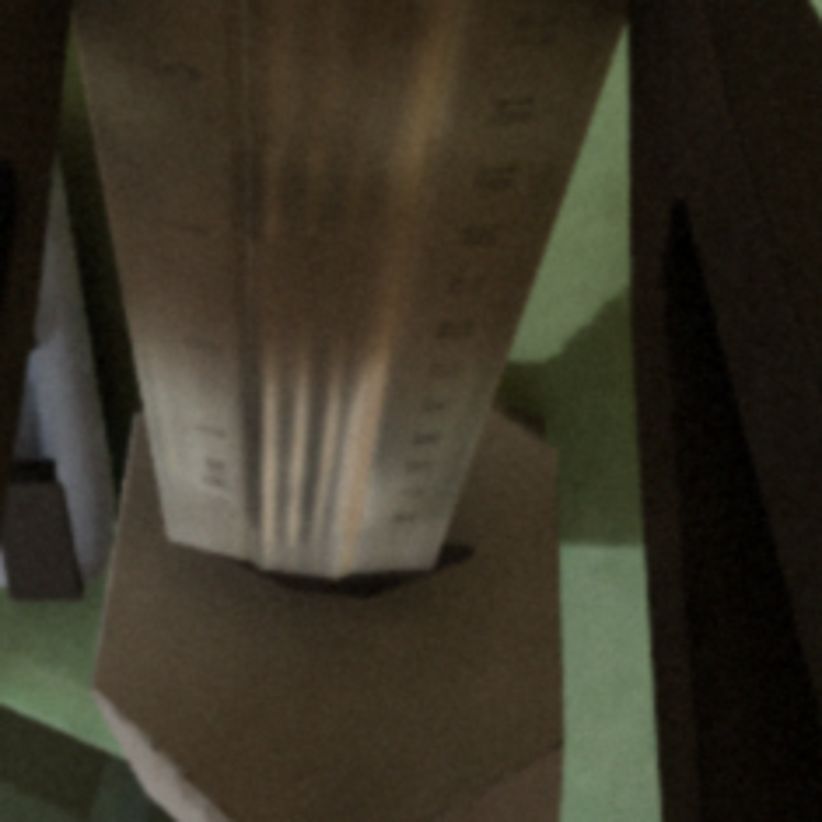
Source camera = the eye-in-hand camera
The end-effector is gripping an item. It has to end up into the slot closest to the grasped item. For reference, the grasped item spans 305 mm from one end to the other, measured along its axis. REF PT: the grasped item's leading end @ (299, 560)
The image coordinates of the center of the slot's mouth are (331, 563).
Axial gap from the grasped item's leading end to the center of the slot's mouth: 16.0 mm
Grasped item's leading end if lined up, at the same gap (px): (321, 515)
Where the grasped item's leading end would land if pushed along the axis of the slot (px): (310, 606)
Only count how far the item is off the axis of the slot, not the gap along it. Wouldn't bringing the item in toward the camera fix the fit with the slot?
No
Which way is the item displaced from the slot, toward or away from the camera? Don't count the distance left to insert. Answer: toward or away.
toward
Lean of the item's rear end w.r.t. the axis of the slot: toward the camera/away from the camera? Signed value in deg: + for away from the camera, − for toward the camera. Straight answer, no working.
-8
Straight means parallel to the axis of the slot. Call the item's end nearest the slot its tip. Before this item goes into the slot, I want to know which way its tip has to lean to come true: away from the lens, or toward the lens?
Toward the lens
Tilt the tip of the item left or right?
Right
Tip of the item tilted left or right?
Left
